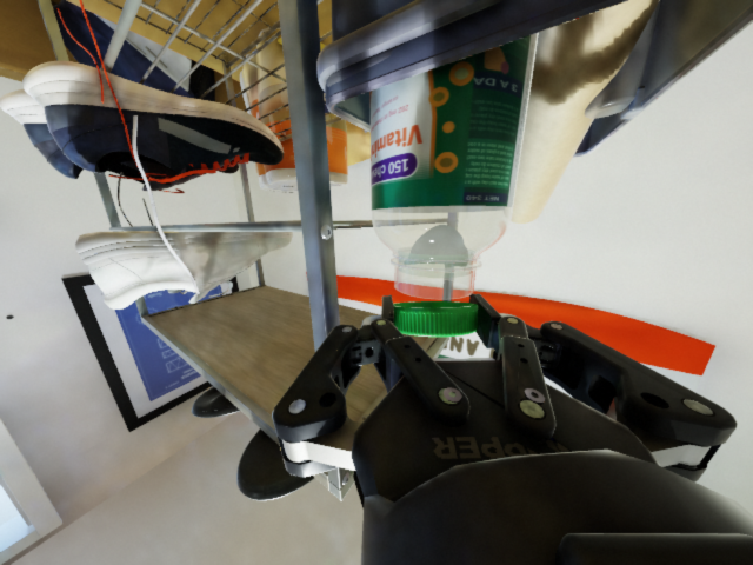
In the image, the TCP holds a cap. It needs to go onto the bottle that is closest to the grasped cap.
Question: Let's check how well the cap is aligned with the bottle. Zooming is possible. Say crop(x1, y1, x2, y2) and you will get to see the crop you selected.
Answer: crop(400, 200, 570, 370)
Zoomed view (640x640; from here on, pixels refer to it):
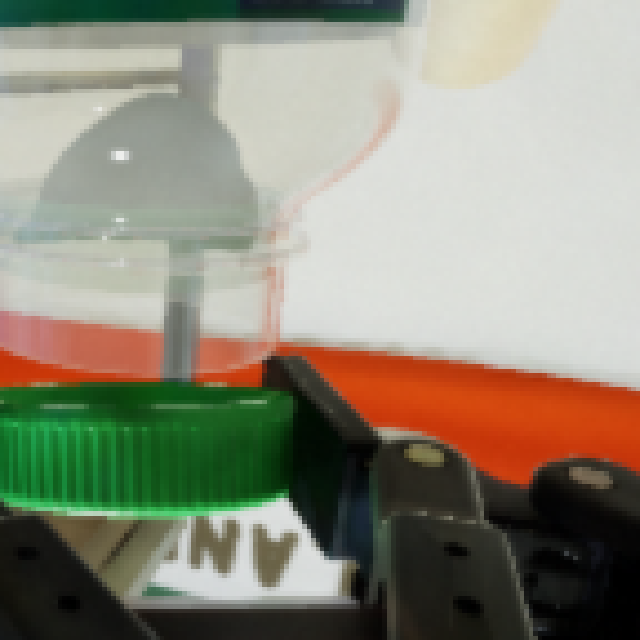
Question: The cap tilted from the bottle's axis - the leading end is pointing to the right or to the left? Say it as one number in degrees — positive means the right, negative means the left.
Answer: -5
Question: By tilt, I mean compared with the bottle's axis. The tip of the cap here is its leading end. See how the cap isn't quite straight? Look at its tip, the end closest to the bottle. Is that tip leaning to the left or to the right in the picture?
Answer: Left
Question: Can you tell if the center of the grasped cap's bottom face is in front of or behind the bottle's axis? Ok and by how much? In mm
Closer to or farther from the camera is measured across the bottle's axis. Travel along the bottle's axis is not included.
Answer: Hard to tell from this view: probably between 1.0 mm behind and 13.0 mm behind. A closer look or another angle would help.
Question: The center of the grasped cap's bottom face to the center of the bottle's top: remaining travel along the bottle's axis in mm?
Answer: 14.0 mm
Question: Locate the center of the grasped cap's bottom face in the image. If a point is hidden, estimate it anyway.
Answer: x=118, y=392
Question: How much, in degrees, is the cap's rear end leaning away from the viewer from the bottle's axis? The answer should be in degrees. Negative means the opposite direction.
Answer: -16
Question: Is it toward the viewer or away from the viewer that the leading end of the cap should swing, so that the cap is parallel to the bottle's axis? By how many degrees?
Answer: Toward, 16 deg
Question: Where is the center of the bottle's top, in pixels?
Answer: x=122, y=329
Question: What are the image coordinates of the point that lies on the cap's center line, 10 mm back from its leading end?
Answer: x=119, y=446
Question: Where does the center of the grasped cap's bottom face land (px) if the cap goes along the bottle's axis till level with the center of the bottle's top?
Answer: x=122, y=320
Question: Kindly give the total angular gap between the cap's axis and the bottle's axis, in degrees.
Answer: 17 deg
